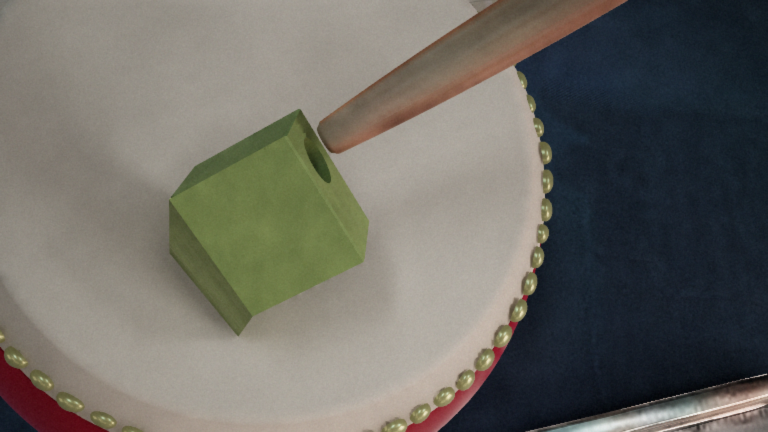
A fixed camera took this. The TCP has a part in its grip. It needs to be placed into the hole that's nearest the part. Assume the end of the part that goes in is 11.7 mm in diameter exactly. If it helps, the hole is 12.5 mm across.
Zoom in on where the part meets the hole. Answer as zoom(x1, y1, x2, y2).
zoom(290, 30, 480, 220)
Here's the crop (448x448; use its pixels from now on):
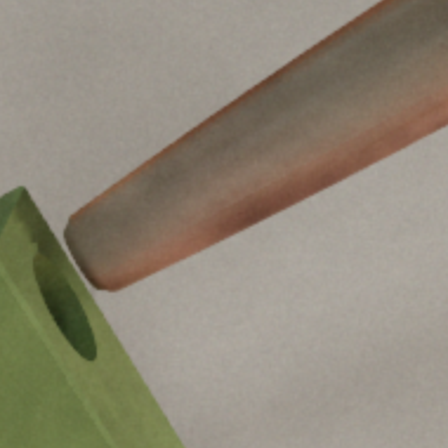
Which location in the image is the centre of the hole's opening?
[65, 307]
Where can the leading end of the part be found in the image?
[81, 260]
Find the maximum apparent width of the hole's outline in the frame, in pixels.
121
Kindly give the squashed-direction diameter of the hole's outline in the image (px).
31
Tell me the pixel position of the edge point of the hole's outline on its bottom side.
[94, 360]
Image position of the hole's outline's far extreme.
[78, 299]
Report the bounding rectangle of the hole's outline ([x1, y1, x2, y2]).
[33, 253, 96, 361]
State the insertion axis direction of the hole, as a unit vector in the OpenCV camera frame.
[-0.87, 0.44, 0.22]
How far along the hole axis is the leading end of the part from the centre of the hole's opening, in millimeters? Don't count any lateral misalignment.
3.1 mm
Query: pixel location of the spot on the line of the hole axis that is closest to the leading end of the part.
[90, 293]
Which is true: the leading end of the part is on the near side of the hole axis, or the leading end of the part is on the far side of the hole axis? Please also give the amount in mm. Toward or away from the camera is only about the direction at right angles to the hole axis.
3.3 mm to the far side
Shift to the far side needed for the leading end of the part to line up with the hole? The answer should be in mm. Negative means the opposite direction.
-3.3
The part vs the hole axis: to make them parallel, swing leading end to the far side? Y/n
Yes
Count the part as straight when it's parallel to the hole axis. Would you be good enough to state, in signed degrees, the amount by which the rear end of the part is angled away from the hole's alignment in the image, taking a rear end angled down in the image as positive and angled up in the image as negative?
-2.3°
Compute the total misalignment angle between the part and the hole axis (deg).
4.2
